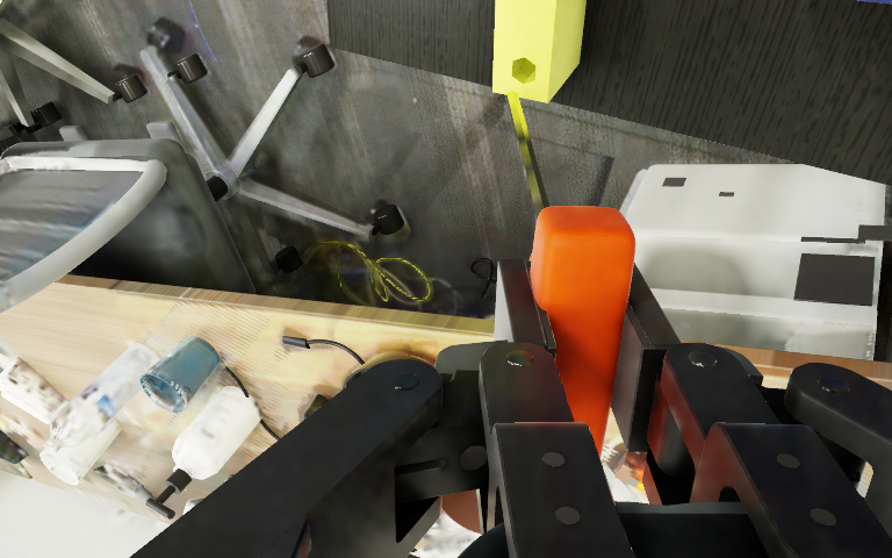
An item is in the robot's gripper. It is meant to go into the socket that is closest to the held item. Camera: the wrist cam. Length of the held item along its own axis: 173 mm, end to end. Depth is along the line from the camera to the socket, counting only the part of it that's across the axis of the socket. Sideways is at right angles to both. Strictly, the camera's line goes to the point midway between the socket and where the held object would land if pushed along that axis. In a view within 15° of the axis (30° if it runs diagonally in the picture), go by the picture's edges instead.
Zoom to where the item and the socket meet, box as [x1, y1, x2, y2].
[440, 20, 560, 140]
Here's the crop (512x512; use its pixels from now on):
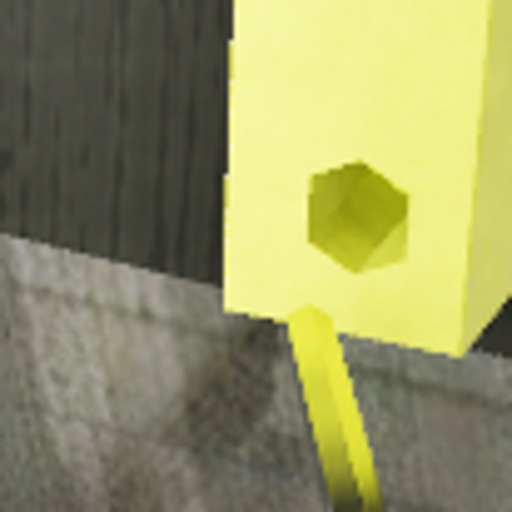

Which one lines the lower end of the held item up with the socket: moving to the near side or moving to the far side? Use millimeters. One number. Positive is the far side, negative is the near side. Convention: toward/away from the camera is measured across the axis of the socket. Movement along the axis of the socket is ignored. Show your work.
Leading end at [307, 325], socket at [357, 218]
Gap along the axis ≈ 5.9 mm
Pushed straight in, it lands at [330, 298]
Its miss has a component of 77.3 px to the far side
Scale that way ≈ 9.9 px/mm
Offset = 77.3 / 9.9 = 7.8 mm
Answer: -7.8

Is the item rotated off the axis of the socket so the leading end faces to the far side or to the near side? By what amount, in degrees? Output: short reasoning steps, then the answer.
Leading end at [307, 325]
30 mm back along its center line: [333, 446]
If it were straight, that would be at [174, 477]
The difference has a component of 108.1 px to the near side
At about 10.23 px/mm, that's 108.1 / 10.23 = 10.6 mm
Its rear end leans asin(10.6 / 30) = 21° that way, so its leading end points to the far side
Answer: 21 degrees to the far side
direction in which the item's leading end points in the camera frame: [0.00, -0.53, 0.85]
